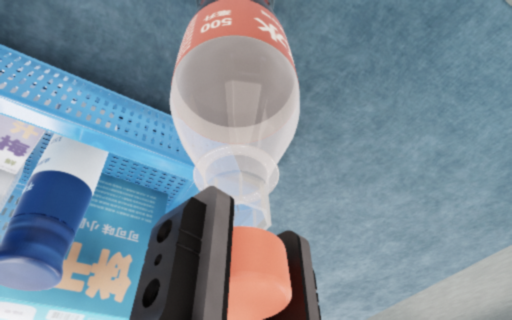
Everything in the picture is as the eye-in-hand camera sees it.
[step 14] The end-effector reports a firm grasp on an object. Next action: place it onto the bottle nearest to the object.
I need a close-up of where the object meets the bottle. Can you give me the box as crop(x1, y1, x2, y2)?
crop(140, 150, 310, 320)
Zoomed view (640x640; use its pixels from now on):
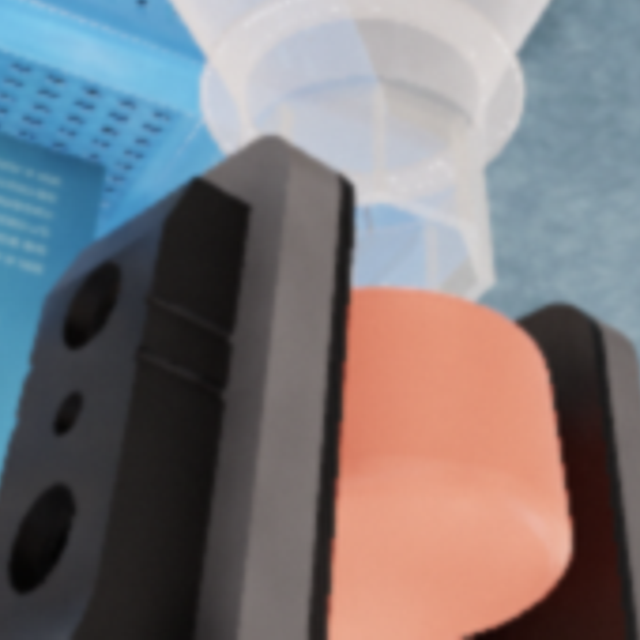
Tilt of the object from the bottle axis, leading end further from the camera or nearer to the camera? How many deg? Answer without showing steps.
further, 1°
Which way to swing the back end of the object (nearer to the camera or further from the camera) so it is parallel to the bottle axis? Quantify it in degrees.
further, 1°
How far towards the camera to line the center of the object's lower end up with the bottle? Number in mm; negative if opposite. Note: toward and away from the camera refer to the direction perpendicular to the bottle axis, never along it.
-1.6
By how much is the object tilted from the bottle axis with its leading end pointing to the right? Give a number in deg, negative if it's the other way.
-1
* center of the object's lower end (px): [371, 381]
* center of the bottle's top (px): [363, 276]
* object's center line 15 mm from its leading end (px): [377, 557]
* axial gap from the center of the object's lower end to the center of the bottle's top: 11.7 mm
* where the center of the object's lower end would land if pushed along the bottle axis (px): [369, 265]
